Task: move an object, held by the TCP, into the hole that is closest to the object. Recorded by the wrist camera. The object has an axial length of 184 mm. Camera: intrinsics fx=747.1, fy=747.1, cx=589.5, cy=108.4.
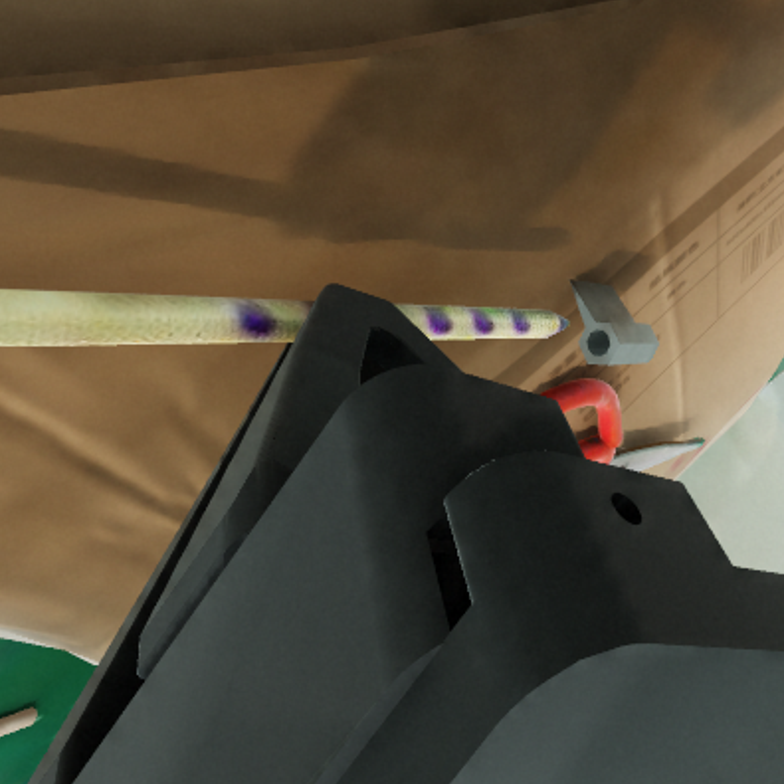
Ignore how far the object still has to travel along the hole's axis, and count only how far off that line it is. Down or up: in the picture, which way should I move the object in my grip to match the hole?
down
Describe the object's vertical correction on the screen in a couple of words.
Move it down
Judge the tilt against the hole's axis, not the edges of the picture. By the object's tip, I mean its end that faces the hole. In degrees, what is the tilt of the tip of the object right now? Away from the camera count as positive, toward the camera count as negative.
-3°
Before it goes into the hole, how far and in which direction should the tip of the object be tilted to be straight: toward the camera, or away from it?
3° away from the camera
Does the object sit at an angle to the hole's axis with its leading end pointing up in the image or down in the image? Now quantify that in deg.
Up, 1 degree
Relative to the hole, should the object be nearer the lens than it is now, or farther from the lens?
Farther
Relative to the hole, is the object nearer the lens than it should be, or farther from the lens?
Nearer
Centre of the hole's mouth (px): (598, 342)
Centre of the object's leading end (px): (567, 323)
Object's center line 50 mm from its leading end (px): (449, 322)
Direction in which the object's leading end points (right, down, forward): [0.51, 0.24, 0.83]
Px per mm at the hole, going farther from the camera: 2.9
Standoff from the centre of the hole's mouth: 28.3 mm
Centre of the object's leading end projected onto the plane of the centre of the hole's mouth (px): (611, 325)
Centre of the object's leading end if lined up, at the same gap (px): (553, 342)
